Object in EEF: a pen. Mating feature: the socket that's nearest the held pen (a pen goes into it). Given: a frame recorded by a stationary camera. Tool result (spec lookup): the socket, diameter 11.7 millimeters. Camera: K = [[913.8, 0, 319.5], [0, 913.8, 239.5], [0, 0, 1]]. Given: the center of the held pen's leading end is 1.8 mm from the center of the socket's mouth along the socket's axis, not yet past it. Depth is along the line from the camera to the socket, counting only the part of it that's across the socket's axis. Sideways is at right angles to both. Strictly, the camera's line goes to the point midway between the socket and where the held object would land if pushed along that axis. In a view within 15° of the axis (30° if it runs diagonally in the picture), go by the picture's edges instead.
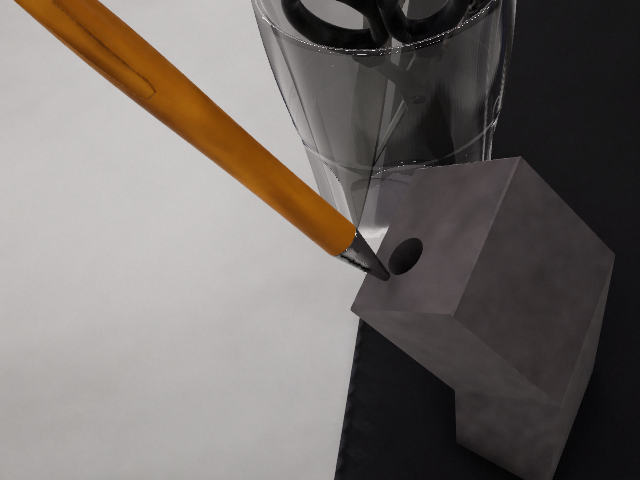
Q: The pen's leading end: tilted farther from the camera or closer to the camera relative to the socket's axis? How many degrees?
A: closer, 0.5°

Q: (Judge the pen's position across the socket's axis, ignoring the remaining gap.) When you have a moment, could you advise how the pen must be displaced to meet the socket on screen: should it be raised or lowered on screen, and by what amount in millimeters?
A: Raised, 7 mm

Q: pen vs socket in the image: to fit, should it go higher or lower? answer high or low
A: high

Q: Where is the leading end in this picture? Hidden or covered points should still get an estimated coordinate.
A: (387, 277)

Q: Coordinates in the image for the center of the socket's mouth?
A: (405, 256)

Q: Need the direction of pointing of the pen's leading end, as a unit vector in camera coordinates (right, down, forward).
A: [0.67, 0.55, 0.49]

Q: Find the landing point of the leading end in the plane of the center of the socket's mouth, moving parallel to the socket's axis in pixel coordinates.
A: (391, 281)

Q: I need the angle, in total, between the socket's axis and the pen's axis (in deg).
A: 0.6°
